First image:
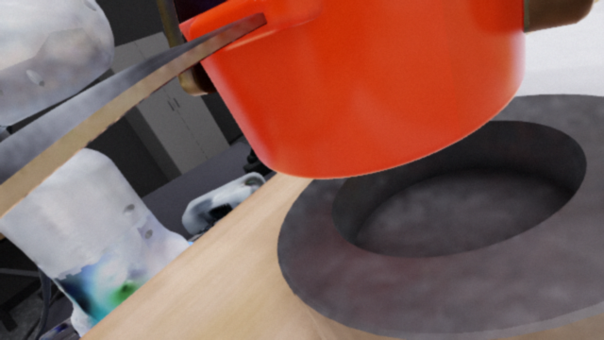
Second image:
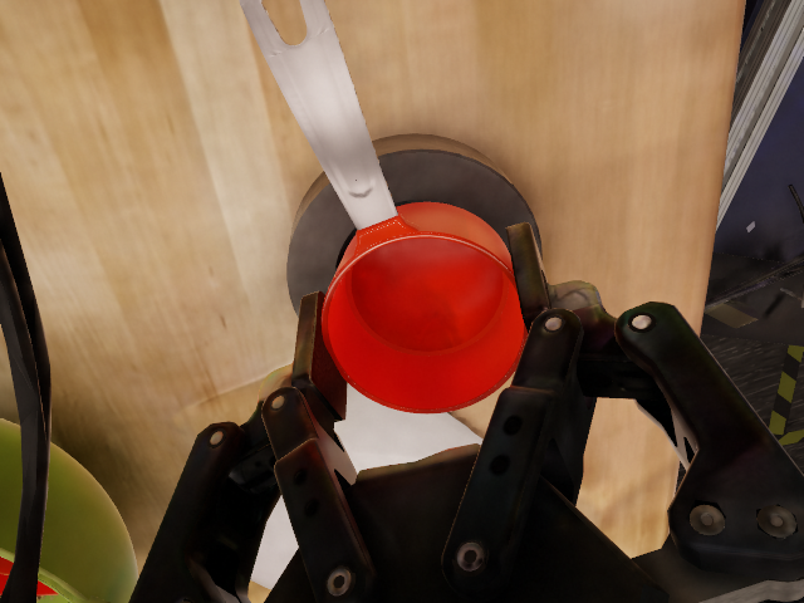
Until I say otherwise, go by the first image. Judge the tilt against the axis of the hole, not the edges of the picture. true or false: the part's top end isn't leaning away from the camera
true

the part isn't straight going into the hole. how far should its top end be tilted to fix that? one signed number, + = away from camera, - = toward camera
+8°

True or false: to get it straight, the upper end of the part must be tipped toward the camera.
False

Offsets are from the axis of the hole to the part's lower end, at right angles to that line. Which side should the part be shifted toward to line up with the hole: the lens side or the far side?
the far side

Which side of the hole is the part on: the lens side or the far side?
the lens side

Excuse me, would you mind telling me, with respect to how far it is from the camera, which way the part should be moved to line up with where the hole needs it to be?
Farther from the camera

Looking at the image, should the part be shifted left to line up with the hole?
No

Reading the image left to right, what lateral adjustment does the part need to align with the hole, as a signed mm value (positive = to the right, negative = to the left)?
+8.4 mm

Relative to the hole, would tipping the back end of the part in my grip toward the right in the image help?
No

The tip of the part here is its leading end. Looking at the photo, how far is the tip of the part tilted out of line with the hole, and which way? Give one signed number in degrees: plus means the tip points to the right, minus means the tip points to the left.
-4°

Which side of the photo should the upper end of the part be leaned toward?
The left.
